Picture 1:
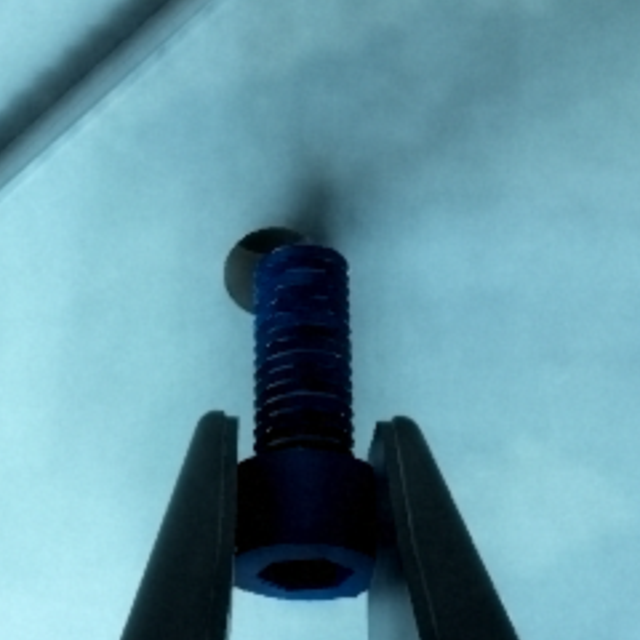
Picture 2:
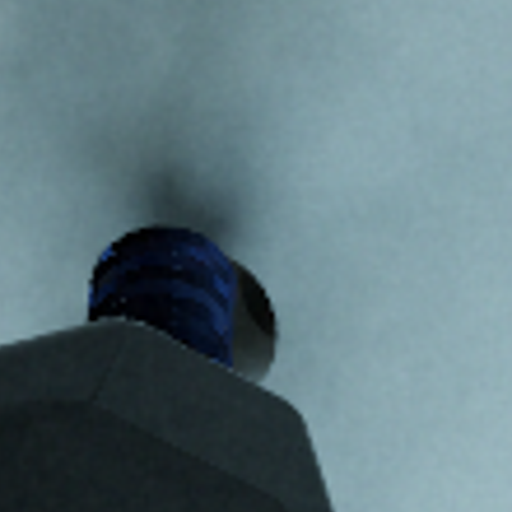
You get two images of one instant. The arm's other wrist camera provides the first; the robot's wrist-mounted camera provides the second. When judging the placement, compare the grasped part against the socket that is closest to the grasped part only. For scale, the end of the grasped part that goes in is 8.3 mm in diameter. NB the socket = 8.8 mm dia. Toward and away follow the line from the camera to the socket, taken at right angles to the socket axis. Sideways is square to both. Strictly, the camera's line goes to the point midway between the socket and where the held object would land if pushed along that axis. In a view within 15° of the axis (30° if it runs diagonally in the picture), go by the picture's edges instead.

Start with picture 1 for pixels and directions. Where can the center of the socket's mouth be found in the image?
[273, 273]

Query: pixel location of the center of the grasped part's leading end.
[301, 265]

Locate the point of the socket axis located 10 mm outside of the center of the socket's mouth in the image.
[279, 323]

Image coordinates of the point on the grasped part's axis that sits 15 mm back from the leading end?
[301, 419]

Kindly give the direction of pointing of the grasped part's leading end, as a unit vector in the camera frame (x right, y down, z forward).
[0.03, -0.83, 0.55]

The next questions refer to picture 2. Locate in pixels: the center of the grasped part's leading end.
[162, 282]

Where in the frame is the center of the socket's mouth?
[204, 327]

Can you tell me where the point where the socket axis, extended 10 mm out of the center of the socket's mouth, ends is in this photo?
[124, 365]

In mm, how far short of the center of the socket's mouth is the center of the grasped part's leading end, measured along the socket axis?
4 mm

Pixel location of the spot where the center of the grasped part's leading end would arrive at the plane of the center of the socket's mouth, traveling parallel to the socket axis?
[196, 268]

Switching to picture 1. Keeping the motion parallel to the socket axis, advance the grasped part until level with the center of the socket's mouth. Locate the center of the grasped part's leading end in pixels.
[298, 245]

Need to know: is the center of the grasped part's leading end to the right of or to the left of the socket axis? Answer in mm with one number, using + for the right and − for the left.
+3

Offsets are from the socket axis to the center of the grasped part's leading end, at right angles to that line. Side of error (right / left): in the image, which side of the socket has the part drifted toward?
Right

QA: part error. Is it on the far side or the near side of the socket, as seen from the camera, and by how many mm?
Near side, 2 mm

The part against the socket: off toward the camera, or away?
toward the camera

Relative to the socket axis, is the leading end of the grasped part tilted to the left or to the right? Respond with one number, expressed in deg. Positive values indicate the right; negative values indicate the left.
+7

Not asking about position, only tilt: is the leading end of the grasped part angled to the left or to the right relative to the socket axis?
Right

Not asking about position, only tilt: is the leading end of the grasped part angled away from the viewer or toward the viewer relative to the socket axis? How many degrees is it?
Toward, 33 degrees

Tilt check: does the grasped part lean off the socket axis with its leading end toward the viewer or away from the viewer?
Toward

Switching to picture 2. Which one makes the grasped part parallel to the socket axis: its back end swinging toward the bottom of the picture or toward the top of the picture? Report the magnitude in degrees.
Up, 32 degrees

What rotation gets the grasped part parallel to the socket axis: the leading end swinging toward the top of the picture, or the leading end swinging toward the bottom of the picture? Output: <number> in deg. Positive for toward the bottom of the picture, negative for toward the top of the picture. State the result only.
+32
